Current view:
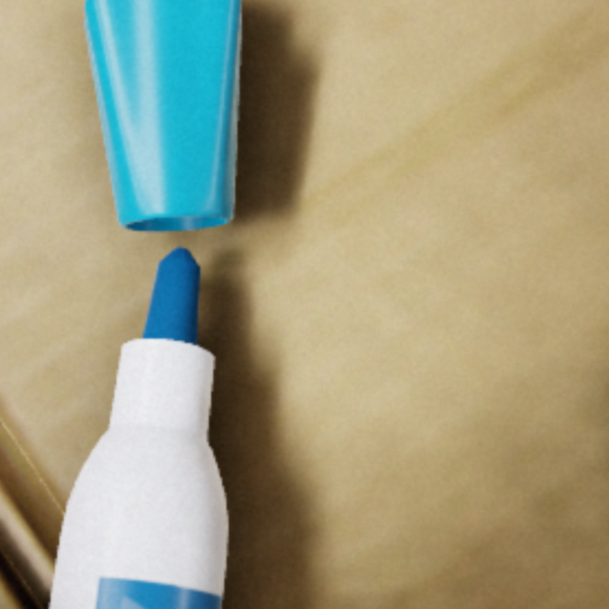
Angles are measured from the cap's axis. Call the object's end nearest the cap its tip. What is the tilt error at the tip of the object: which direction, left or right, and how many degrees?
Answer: Right, 10°
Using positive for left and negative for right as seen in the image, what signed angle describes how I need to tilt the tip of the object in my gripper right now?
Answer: 10°
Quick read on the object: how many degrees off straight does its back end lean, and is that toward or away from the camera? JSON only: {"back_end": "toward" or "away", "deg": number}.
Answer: {"back_end": "toward", "deg": 15}
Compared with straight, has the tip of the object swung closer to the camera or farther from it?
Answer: farther
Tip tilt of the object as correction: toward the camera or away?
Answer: As correction, the tip should be tilted 15° toward the camera.
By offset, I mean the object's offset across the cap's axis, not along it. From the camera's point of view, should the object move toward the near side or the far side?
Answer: Toward the near side.
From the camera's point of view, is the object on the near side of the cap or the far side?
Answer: The far side.
